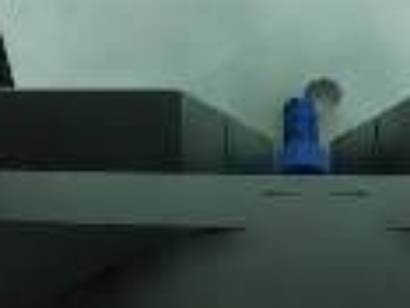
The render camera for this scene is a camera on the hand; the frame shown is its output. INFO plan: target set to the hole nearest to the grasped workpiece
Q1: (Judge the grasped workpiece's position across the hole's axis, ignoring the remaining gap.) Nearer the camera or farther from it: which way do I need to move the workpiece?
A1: Nearer the camera.
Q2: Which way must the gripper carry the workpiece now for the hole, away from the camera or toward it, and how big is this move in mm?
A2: Toward the camera, 2.9 mm.
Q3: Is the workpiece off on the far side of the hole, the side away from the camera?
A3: Yes
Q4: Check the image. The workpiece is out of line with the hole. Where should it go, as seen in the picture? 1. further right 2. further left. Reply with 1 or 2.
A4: 1
